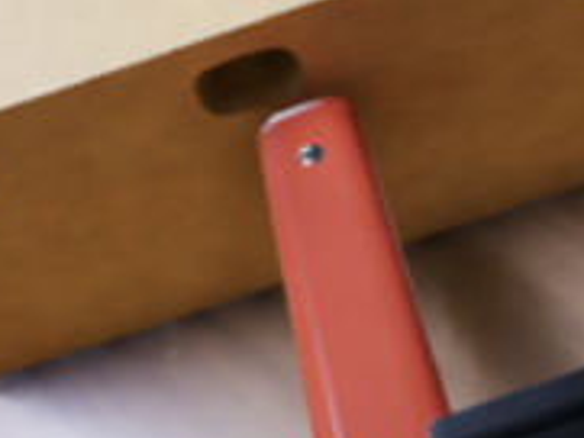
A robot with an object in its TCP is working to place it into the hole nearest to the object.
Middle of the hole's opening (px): [249, 81]
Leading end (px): [306, 118]
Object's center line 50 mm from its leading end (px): [371, 379]
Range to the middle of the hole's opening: 15.8 cm
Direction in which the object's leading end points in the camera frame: [-0.19, -0.61, 0.77]
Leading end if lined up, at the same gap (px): [251, 93]
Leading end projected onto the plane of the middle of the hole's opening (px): [303, 107]

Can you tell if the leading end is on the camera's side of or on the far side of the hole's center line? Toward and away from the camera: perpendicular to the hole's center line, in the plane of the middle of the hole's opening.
Far side

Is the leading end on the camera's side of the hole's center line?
No

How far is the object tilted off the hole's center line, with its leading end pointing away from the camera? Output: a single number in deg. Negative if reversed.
4

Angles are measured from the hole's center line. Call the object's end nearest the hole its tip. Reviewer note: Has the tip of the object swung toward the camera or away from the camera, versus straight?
The tip has swung 4° away from the camera.

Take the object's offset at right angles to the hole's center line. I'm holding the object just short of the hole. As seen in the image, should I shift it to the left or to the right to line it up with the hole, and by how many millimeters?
To the left, 8.0 mm

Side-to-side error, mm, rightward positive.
8.0 mm
